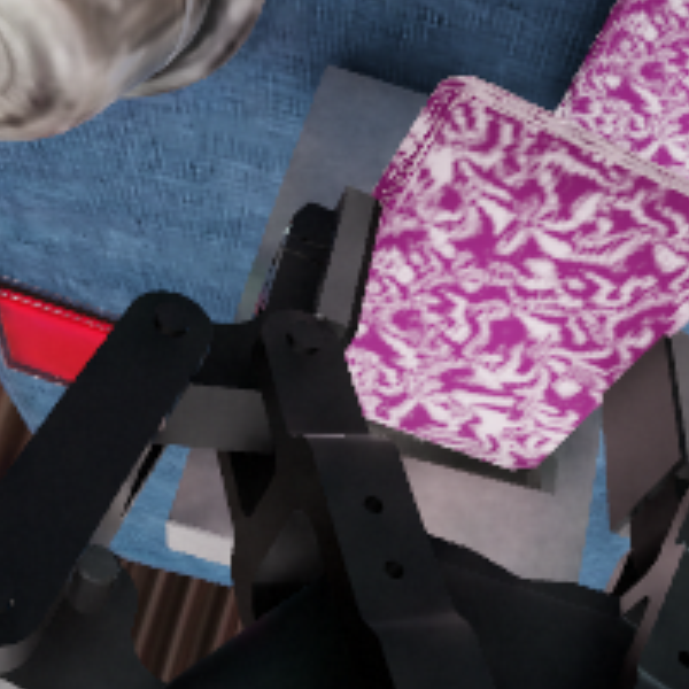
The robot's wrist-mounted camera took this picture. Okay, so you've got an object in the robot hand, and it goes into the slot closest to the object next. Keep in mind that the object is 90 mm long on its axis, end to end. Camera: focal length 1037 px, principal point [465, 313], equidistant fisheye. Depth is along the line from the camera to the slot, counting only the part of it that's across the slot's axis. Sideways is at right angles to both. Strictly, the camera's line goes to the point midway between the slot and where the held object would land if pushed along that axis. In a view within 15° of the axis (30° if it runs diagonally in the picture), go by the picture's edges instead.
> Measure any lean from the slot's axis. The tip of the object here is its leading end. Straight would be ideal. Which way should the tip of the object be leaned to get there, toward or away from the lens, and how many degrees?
Away from the lens, 13°

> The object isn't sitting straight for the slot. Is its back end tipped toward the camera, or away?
Away

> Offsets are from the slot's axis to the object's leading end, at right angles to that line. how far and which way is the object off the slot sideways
3.2 mm left

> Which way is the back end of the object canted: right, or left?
It's canted right.

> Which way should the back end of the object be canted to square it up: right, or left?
It should be canted left.

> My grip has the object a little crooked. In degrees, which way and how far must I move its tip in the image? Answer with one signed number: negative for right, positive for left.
-7°
